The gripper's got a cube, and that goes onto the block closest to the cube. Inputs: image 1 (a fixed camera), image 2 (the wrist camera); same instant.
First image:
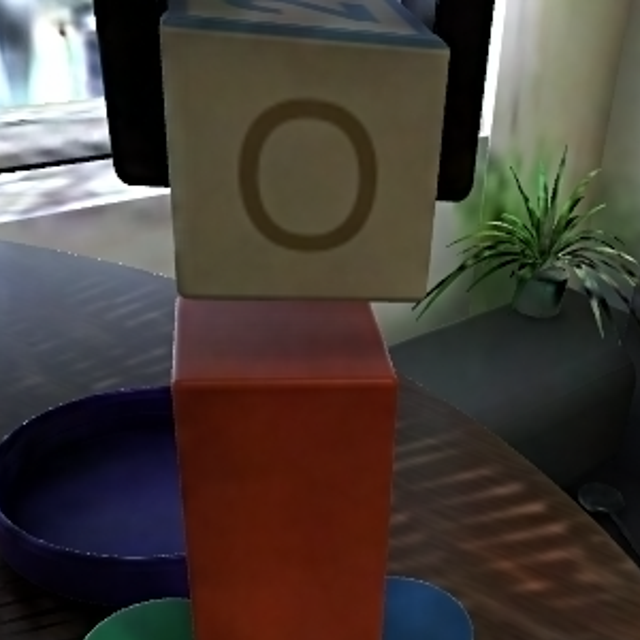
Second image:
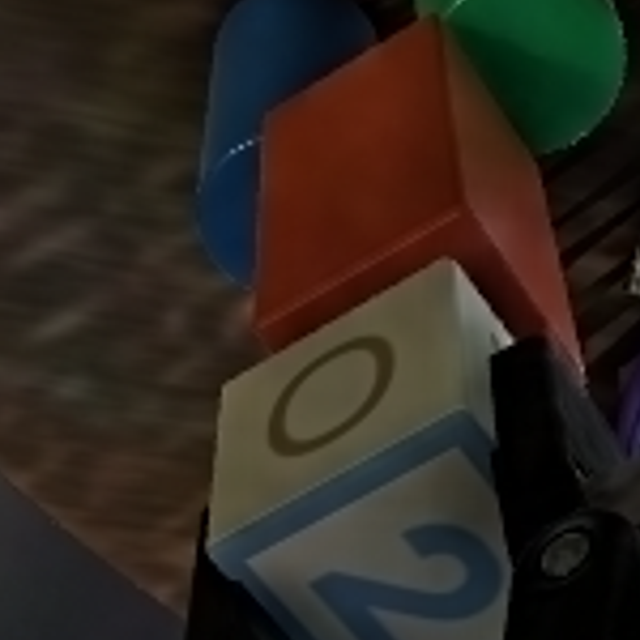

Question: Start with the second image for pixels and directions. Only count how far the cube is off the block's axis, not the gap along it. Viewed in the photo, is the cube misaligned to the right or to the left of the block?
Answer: Left
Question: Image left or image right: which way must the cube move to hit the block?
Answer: Image right
